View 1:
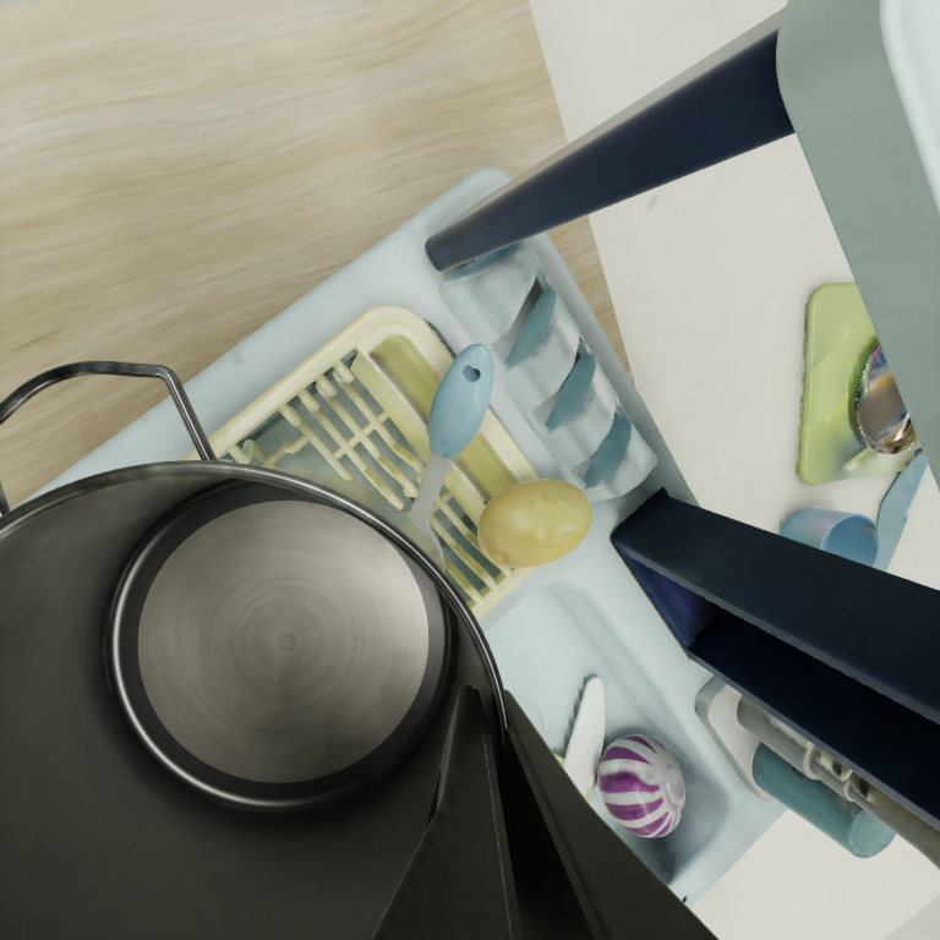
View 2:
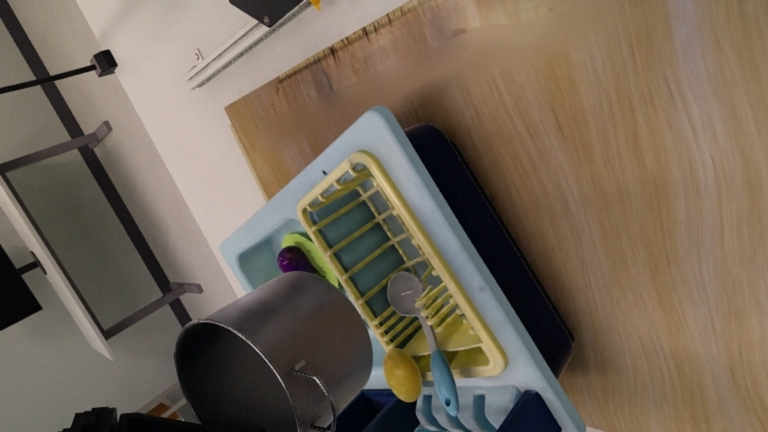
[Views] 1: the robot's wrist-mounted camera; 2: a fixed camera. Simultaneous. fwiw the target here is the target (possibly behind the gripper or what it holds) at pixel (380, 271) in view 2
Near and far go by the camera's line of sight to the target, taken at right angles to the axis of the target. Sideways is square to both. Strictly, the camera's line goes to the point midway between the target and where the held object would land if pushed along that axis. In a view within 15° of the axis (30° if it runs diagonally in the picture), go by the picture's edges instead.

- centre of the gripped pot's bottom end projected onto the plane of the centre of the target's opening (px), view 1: (278,549)
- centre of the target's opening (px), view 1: (300,588)
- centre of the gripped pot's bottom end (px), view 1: (287,641)
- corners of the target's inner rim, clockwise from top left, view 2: (297,212), (361,157), (484,345), (394,359)
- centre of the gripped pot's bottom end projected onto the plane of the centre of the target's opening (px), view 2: (395,270)
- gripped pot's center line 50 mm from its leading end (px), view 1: (235,720)
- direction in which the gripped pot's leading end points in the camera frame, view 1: [-0.10, -0.01, 0.99]
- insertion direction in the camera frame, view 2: [0.66, -0.45, 0.61]
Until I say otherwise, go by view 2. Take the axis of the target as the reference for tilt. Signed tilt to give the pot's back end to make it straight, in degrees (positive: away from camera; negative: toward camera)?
+16.1°
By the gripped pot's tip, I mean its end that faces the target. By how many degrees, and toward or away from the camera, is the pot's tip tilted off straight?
16.1 degrees, away from the camera.
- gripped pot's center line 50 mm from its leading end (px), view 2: (262,376)
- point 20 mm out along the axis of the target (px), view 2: (362,284)
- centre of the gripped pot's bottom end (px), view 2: (317,333)
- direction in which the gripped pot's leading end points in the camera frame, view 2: [0.52, -0.30, 0.80]
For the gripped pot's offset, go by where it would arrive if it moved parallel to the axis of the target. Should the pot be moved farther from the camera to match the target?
Yes
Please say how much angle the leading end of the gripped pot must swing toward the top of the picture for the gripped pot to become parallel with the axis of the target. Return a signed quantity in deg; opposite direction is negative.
0.9
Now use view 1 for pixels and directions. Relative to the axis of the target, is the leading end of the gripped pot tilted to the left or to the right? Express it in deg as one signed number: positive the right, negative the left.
11.4
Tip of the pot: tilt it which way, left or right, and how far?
11.4° to the left
